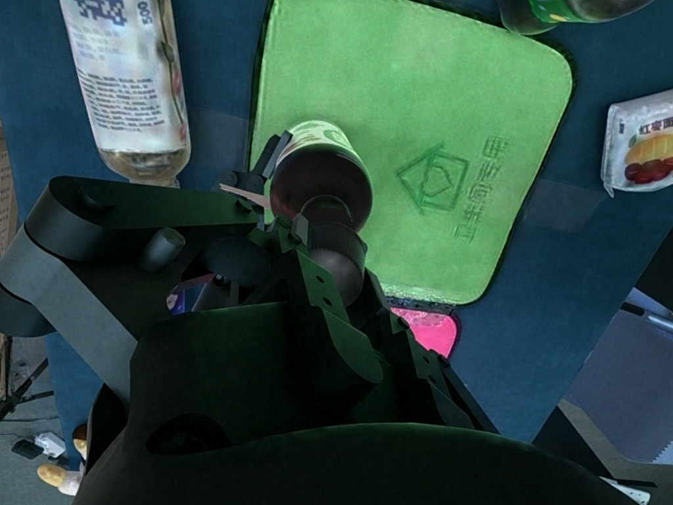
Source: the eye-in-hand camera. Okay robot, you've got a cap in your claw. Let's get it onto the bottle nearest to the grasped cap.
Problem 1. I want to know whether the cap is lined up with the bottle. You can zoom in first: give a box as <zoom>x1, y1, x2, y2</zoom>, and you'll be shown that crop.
<zoom>270, 150, 390, 270</zoom>
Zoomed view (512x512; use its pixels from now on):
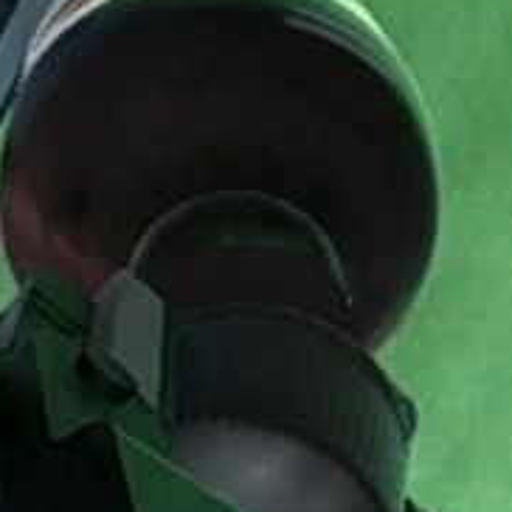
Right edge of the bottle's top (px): (362, 336)
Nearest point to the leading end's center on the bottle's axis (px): (257, 431)
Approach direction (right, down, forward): [-0.09, -0.45, 0.89]
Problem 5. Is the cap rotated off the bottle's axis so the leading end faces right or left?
Right
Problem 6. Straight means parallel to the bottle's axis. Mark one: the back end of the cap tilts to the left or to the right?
left
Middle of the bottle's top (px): (244, 356)
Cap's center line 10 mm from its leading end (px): (243, 489)
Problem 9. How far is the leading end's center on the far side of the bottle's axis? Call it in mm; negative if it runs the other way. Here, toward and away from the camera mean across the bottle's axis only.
0.6
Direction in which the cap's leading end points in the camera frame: [0.10, -0.53, 0.84]
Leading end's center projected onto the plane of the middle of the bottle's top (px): (241, 361)
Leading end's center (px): (254, 437)
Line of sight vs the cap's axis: 33 degrees
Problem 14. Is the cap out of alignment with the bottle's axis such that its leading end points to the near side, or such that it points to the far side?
Near side
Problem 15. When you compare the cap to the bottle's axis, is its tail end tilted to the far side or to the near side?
Far side
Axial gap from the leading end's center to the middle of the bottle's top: 19.8 mm
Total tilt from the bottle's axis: 12 degrees
